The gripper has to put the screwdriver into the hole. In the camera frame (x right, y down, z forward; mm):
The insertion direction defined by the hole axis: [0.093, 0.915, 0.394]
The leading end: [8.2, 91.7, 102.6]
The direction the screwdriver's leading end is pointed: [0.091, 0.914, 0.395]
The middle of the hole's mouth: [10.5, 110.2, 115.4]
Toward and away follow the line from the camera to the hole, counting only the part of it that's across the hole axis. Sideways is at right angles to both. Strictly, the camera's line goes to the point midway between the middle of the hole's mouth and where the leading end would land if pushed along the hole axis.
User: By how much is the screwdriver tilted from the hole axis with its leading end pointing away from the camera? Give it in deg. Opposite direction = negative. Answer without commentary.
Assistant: 0
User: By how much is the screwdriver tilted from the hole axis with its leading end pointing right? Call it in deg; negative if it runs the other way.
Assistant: 0
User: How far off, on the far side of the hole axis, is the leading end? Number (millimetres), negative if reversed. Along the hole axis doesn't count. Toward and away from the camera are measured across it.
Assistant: -4
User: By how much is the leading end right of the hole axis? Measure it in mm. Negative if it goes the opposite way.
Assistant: -1
